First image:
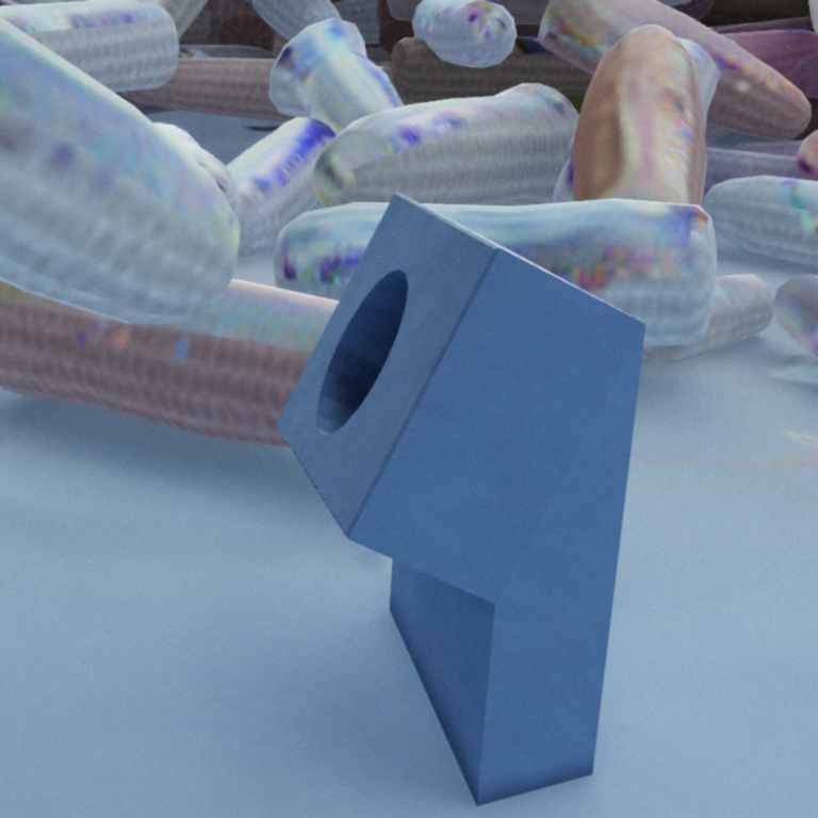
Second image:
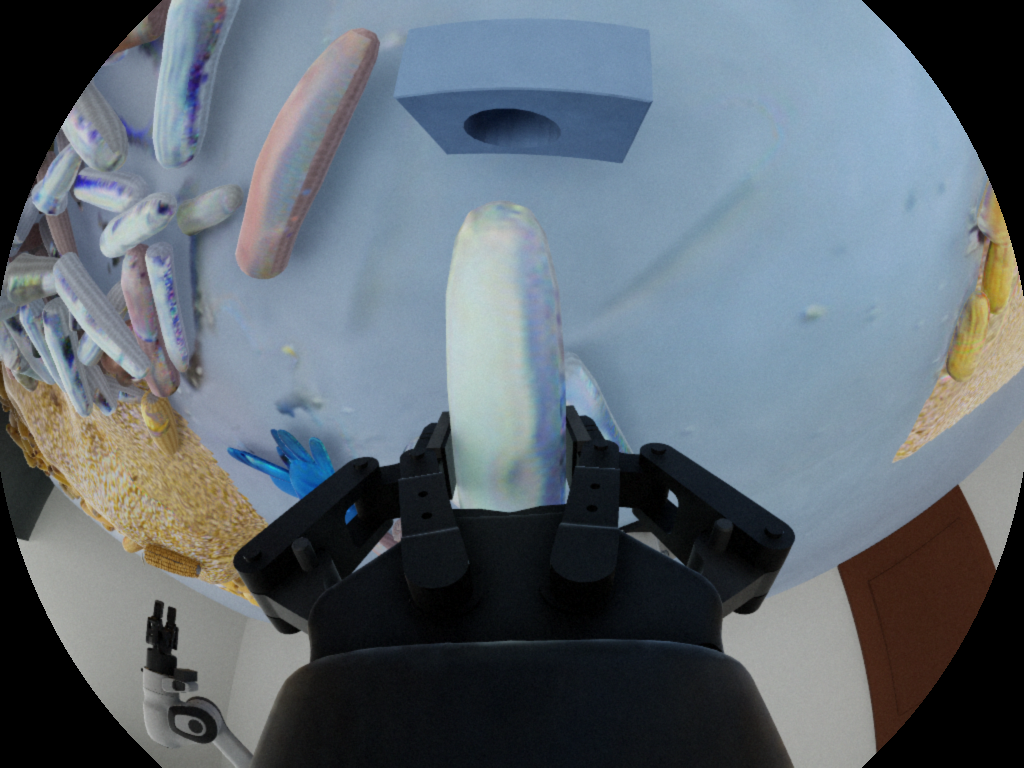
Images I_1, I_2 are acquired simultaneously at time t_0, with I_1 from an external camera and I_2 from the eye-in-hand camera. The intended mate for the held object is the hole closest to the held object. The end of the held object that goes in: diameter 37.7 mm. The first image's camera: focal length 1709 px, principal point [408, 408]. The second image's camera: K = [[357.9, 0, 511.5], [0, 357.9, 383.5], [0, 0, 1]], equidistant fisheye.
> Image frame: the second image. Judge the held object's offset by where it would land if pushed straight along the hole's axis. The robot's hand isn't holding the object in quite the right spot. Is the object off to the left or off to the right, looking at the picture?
It's off to the left.

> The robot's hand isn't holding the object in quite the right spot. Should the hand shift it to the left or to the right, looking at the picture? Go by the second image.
It should shift it to the right.

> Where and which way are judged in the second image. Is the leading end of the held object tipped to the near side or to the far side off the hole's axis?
far side

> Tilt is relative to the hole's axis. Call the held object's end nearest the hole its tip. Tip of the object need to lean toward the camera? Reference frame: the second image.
Yes

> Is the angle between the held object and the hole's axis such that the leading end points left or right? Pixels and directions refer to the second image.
left

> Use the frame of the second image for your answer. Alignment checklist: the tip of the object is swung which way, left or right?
left
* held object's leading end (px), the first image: [221, 279]
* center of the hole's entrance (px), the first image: [360, 351]
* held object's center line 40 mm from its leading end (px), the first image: [55, 183]
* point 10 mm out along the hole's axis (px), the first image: [320, 332]
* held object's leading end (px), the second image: [499, 205]
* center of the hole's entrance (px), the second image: [512, 130]
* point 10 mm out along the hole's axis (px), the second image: [510, 151]
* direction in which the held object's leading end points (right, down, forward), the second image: [-0.05, -0.99, -0.16]
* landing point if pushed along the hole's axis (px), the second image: [506, 129]
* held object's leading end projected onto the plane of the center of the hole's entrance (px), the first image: [360, 346]
